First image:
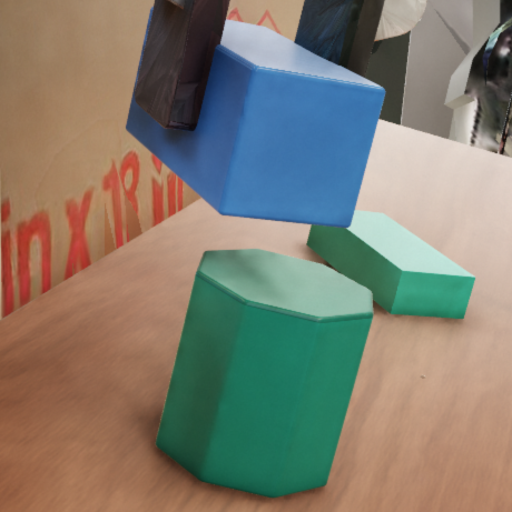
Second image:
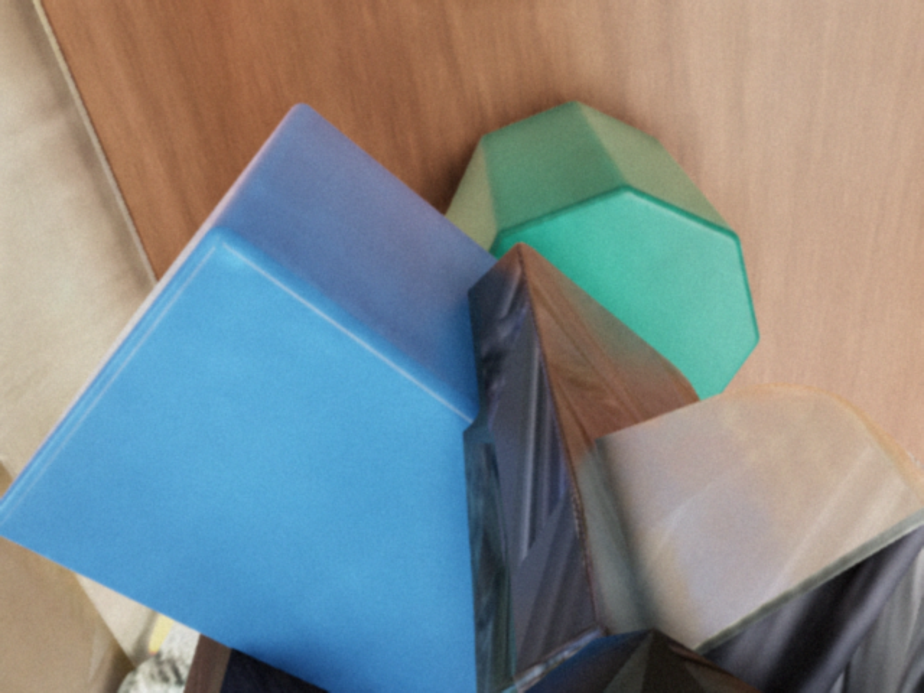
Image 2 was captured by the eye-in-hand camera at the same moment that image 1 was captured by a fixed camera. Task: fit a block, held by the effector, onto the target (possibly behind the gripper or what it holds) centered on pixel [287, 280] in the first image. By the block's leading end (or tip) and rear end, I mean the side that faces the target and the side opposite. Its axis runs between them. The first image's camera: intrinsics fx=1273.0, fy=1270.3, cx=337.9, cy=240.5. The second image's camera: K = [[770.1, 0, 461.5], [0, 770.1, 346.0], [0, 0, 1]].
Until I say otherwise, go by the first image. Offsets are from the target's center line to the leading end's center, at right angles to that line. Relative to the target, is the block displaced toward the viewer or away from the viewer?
Away from the viewer
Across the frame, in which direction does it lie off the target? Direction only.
left
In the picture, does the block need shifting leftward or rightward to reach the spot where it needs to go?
It needs shifting rightward.
